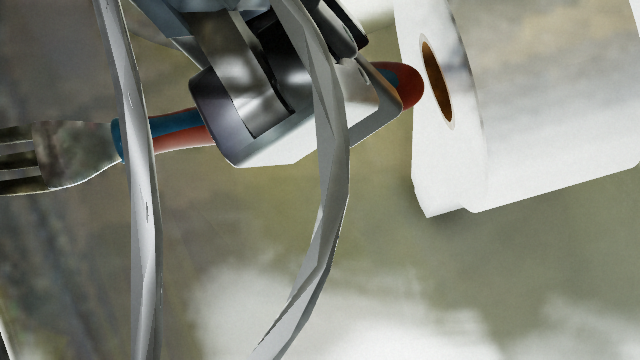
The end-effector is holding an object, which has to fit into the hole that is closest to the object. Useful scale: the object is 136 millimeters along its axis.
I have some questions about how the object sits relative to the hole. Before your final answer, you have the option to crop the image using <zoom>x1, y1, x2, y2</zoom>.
<zoom>360, 0, 540, 180</zoom>
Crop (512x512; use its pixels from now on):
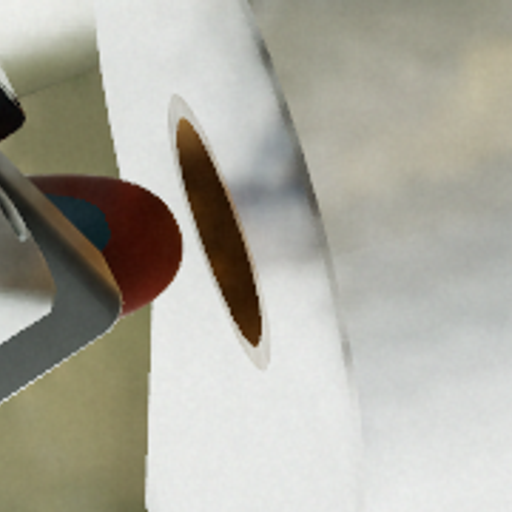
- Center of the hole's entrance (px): (218, 231)
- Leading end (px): (179, 231)
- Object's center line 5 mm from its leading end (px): (131, 240)
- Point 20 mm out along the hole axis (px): (20, 286)
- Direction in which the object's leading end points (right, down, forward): [0.95, -0.19, 0.25]
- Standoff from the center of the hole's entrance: 1.7 mm
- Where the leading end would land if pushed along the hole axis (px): (196, 227)
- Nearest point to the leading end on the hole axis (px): (202, 236)
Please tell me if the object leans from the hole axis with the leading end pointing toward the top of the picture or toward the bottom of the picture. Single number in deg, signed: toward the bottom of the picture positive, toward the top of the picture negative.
5
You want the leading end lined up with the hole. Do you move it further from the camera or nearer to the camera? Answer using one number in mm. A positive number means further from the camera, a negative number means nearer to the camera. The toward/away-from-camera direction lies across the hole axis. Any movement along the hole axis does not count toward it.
-8.7
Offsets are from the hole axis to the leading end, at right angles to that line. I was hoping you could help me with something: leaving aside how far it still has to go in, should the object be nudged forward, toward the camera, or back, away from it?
forward
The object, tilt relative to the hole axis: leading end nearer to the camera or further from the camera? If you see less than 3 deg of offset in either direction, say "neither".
Further
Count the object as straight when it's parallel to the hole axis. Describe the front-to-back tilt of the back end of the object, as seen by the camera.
Leaning toward the camera
